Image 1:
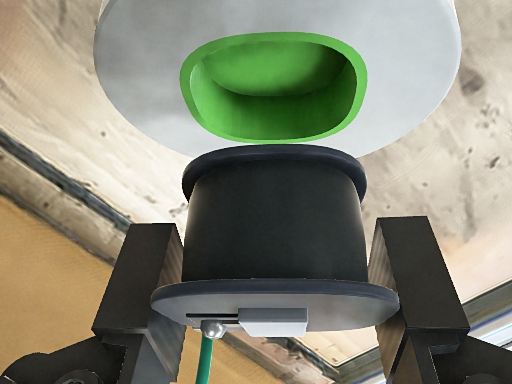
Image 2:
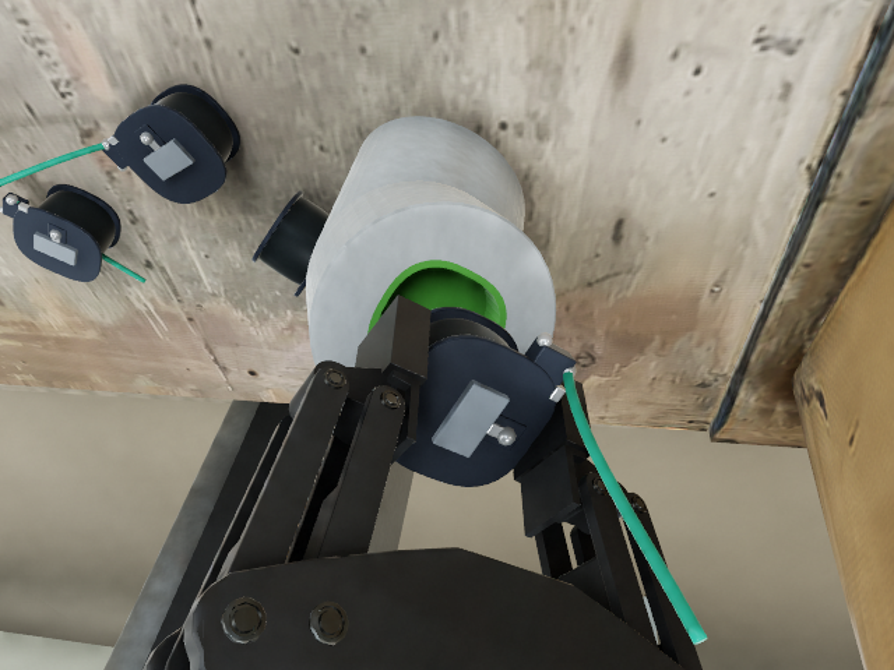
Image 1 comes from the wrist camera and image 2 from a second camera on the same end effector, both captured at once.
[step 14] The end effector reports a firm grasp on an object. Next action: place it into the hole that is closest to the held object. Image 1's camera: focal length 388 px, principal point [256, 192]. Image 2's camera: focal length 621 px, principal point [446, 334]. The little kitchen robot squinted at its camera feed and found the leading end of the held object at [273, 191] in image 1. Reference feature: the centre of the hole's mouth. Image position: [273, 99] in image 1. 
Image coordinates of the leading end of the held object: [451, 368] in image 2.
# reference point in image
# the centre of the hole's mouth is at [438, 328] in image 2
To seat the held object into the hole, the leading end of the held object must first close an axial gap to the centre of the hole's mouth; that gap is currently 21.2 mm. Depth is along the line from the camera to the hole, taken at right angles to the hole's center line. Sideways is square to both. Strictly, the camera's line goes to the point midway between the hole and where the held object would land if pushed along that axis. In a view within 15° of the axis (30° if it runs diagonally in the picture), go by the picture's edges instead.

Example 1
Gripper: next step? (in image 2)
Swing the object's rear end 4° right, pivoting on its leading end. Move the object 2.2 mm right and 0.9 mm closer to the camera. Then push it straight in.
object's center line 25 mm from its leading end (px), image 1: [274, 341]
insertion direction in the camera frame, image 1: [0.02, -0.93, 0.38]
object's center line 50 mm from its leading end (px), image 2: [504, 509]
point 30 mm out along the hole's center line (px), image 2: [466, 377]
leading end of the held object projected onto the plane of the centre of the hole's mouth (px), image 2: [432, 335]
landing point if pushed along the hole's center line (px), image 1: [274, 92]
